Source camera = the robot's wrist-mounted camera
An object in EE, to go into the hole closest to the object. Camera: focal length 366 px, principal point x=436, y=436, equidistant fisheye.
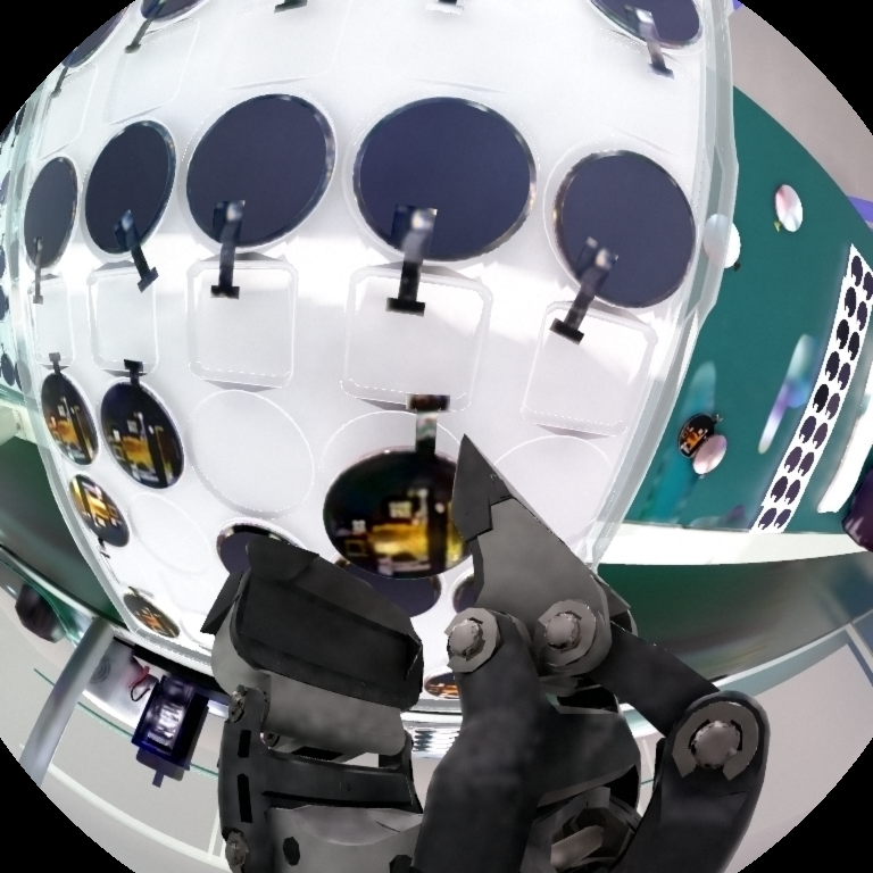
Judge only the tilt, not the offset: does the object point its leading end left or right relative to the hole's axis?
left
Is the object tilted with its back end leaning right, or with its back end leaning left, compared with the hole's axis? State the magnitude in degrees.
right, 4°
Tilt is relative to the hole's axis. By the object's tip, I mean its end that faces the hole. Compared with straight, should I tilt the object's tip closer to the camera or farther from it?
Closer to the camera.
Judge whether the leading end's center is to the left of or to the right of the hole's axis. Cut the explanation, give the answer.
right
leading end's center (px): x=406, y=517
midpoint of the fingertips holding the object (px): x=406, y=515
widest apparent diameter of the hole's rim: 154 px
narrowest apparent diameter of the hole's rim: 127 px
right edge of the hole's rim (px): x=471, y=494
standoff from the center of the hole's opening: 16 mm
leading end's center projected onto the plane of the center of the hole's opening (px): x=409, y=484
